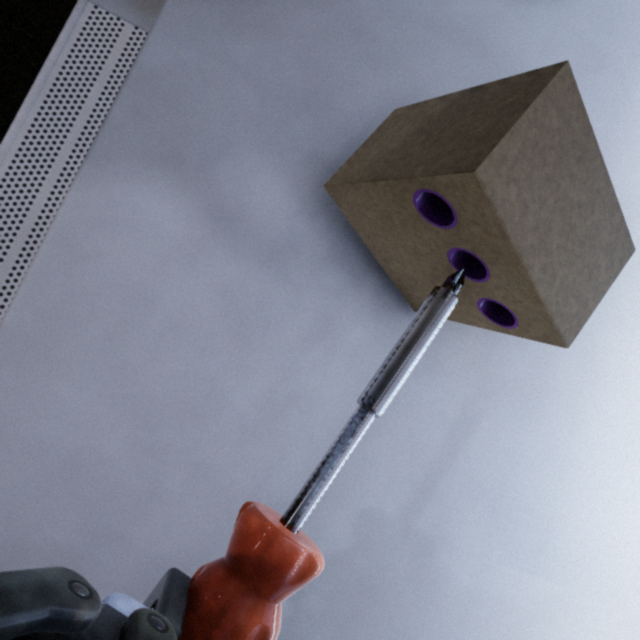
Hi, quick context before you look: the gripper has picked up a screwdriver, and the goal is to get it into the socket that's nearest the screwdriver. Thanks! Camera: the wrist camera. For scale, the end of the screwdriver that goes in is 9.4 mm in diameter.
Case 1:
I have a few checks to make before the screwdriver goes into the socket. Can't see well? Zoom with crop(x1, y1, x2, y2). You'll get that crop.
crop(390, 190, 530, 330)
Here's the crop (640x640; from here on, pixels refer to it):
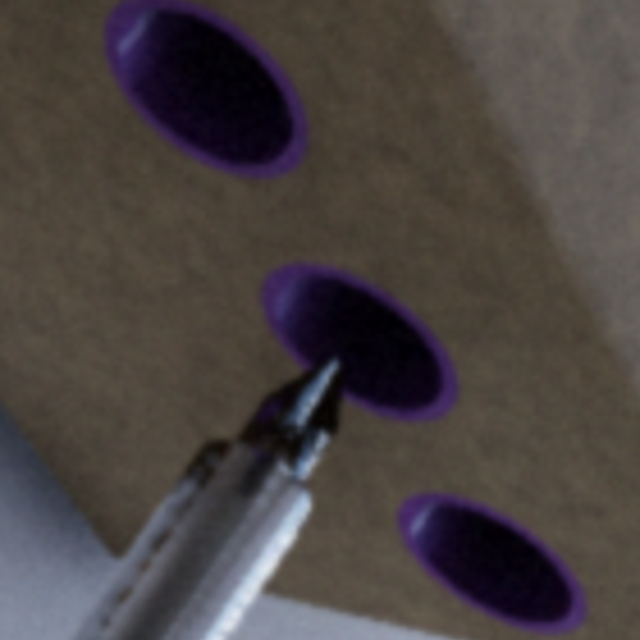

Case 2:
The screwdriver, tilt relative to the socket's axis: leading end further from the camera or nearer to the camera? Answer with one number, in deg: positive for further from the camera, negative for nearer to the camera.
-2

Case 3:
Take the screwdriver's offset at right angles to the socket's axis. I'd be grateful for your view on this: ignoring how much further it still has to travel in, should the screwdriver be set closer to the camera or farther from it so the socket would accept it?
farther

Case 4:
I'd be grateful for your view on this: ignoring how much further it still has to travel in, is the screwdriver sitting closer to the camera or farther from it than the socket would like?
closer

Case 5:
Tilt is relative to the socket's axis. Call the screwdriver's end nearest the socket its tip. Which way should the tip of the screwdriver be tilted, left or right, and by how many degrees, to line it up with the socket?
Right, 4 degrees
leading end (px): (336, 361)
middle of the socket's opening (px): (357, 343)
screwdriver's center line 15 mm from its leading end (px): (231, 516)
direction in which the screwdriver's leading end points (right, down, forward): [0.58, -0.79, 0.21]
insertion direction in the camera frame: [0.63, -0.74, 0.24]
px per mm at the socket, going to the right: 13.0
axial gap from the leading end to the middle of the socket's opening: 5.3 mm
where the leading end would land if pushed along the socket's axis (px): (375, 312)
